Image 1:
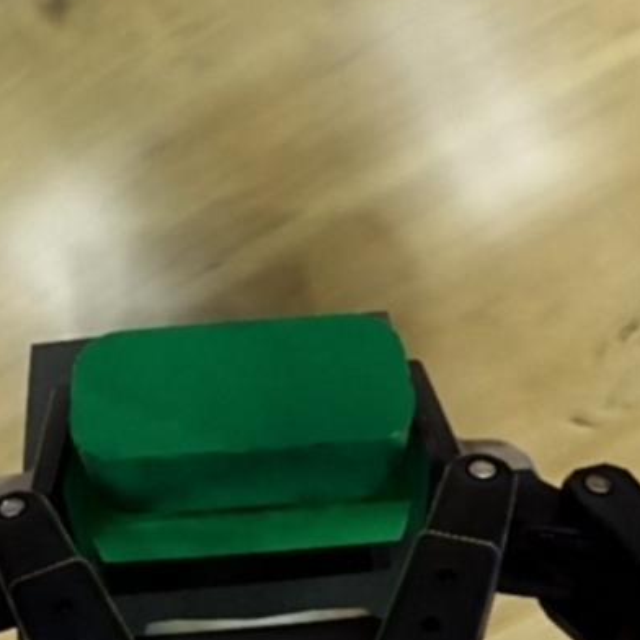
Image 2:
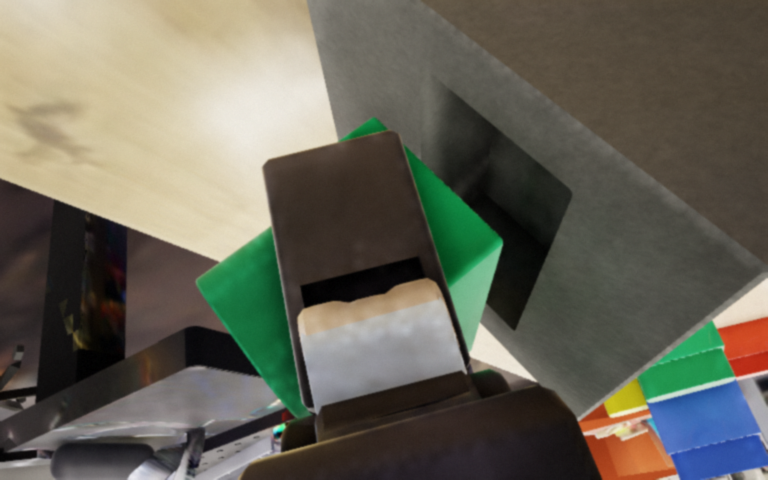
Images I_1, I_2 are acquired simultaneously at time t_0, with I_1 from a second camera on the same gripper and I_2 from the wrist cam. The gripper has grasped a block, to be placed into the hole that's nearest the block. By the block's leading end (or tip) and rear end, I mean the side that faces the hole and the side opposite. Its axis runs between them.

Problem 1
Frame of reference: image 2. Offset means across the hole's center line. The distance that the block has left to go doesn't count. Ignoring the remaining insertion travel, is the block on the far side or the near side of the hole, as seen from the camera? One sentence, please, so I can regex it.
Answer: It is on the near side.
